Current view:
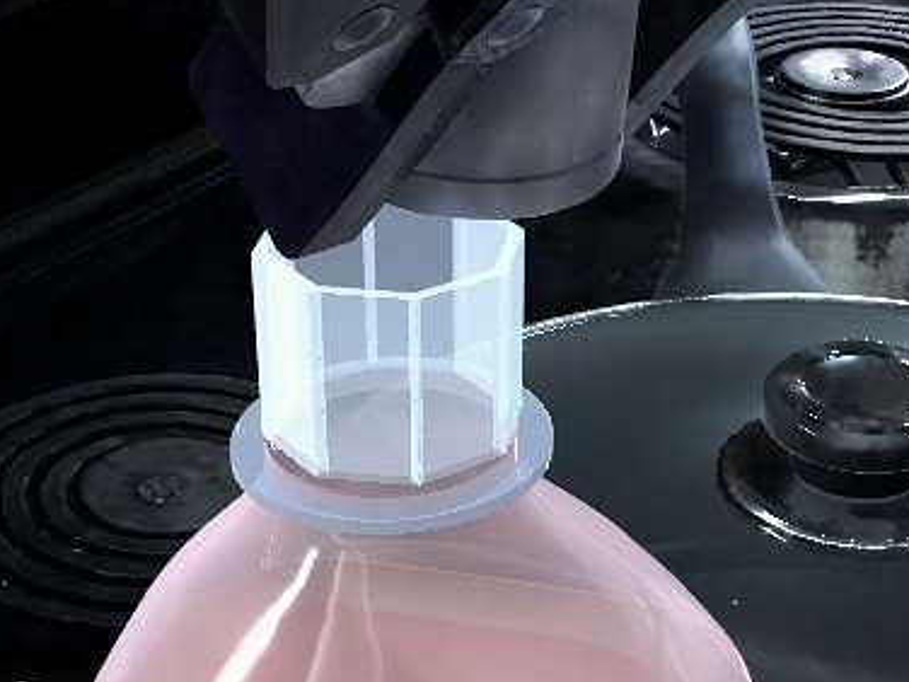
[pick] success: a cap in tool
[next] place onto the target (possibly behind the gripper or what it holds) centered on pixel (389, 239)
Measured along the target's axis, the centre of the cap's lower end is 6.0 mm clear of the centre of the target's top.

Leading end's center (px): (462, 143)
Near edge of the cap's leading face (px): (463, 226)
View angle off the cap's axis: 62.0°
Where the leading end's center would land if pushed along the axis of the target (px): (462, 200)
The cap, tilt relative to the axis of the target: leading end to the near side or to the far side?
Far side
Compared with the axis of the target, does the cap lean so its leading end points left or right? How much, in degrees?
Left, 5.5°
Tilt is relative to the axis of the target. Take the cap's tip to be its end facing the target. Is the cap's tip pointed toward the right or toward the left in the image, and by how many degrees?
Toward the left, 5.5°
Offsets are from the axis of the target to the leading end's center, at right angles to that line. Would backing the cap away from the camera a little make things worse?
Yes
